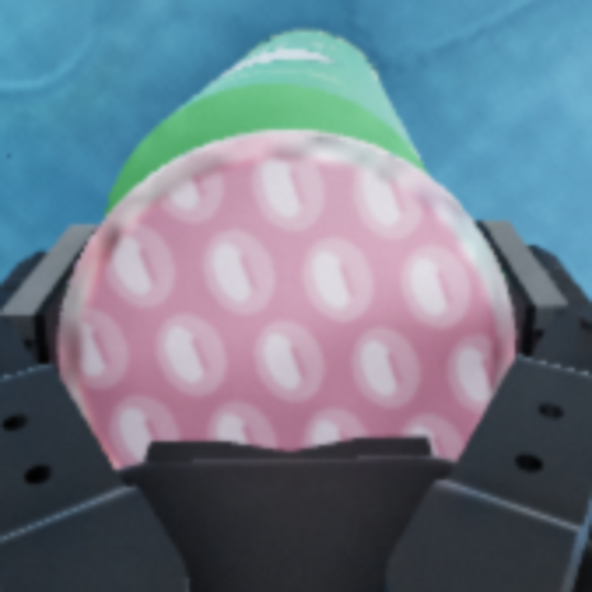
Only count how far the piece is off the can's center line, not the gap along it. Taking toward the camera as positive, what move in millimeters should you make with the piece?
4.7 mm

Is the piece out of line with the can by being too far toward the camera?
No

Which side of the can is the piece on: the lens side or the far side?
the far side

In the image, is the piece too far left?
No

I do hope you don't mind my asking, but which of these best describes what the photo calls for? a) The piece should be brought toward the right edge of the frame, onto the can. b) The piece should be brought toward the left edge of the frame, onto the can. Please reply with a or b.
b
